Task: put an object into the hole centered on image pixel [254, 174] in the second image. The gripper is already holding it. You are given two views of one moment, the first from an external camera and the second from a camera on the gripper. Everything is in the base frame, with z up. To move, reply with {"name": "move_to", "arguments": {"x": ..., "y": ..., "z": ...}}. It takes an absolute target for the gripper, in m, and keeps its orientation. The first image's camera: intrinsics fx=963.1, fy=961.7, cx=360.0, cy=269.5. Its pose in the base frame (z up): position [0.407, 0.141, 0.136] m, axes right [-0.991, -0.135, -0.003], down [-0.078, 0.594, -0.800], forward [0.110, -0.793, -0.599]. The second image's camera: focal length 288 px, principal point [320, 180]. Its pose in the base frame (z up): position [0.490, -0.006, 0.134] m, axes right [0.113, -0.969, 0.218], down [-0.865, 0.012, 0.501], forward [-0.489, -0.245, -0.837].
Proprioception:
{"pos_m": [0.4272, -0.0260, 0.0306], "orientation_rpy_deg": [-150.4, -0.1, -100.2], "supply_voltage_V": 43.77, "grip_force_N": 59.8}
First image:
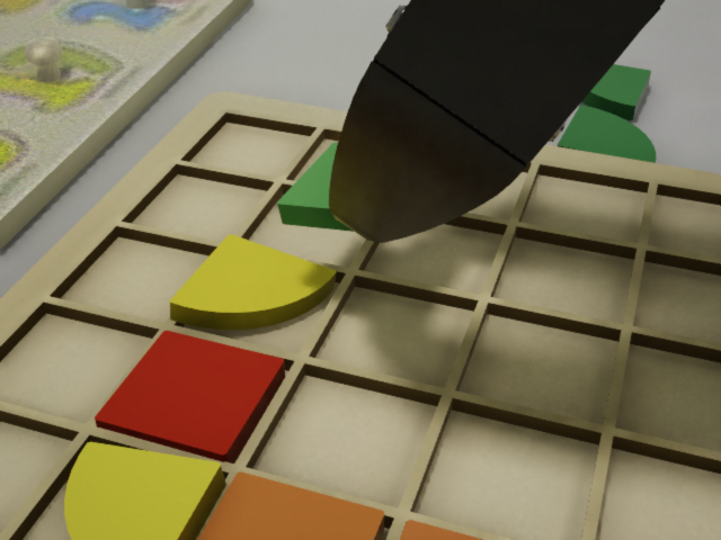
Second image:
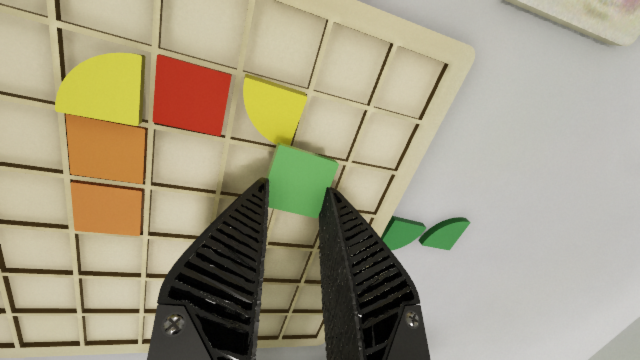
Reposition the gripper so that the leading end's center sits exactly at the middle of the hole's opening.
{"name": "move_to", "arguments": {"x": 0.4186, "y": -0.0087, "z": 0.0103}}
